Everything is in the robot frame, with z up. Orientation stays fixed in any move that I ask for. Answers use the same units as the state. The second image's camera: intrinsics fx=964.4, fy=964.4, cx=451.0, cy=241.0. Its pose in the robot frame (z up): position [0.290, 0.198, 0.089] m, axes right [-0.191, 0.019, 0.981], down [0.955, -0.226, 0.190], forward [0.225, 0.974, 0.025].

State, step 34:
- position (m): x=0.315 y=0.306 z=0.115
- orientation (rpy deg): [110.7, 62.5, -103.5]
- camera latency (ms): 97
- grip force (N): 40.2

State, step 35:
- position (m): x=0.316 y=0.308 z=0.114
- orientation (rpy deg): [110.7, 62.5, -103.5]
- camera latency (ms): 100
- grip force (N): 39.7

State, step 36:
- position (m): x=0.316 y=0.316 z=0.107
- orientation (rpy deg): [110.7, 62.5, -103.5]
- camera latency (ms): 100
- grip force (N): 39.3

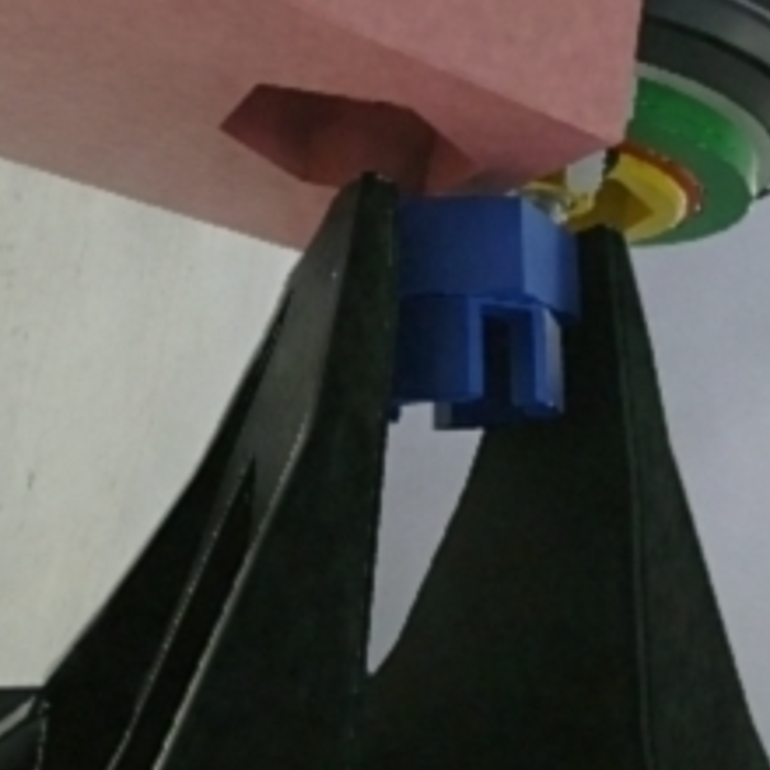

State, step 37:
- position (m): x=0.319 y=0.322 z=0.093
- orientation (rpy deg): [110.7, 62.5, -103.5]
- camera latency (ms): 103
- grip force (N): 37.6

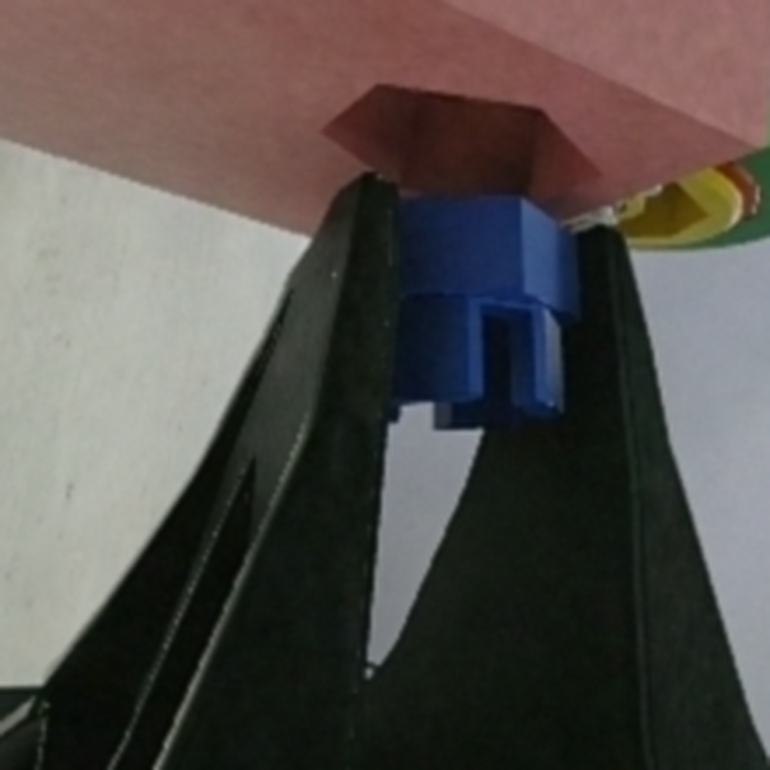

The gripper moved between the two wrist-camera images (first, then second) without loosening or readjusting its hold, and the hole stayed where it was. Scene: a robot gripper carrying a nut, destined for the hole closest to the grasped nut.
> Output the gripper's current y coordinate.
0.322

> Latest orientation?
[110.7, 62.5, -103.5]

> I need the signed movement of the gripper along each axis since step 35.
x=0.003 y=0.014 z=-0.021

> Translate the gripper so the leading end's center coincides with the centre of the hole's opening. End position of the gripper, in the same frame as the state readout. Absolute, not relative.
x=0.307 y=0.314 z=0.092
